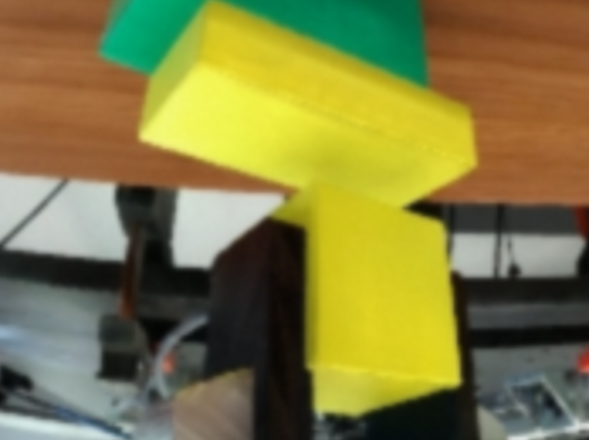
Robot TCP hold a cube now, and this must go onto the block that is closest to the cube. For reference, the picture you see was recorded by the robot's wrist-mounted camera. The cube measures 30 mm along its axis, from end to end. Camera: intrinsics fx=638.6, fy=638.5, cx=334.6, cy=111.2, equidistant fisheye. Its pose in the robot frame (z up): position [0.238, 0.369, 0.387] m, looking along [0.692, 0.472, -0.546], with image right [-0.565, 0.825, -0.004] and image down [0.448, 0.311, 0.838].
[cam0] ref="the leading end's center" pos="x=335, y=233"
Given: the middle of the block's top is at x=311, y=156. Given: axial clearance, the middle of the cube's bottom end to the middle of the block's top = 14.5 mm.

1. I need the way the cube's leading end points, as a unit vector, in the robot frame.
[0.08, 0.02, -1.00]

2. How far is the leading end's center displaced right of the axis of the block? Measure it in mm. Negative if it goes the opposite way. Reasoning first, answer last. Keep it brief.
Leading end at x=335, y=233, block at x=311, y=156
Gap along the axis ≈ 14.5 mm
Pushed straight on, it lands at x=335, y=164
Its miss has a component of 23.7 px right
Scale that way ≈ 5.25 px/mm
Offset = 23.7 / 5.25 = 4.5 mm
=> 4.5

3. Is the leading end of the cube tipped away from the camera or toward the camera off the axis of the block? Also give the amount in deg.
5° away

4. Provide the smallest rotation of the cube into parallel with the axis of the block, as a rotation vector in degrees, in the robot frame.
[-1, 5, 0]

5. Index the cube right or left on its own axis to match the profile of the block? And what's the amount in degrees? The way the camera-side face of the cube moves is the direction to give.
1° left

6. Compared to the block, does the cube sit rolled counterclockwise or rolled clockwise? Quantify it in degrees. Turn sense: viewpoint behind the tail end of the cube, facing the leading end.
1° clockwise

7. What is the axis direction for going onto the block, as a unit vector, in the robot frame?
[0.00, 0.00, -1.00]

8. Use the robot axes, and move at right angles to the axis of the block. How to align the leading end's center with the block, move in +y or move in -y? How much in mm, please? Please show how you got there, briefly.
Move right ≈ -4.5 mm, along [-0.55, 0.84, 0.00]
Move away from the camera ≈ -3.1 mm, along [0.84, 0.55, 0.00]
y: -4.5 × 0.84 + -3.1 × 0.55 = -5.5 mm
=> 5.5 mm -y
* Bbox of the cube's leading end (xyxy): [228, 176, 447, 276]
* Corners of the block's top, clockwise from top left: x=196, y=62, x=480, y=168, x=389, y=217, x=135, y=140
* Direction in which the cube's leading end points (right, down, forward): [-0.03, -0.79, 0.61]
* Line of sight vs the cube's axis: 63°
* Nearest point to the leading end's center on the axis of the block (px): x=310, y=227
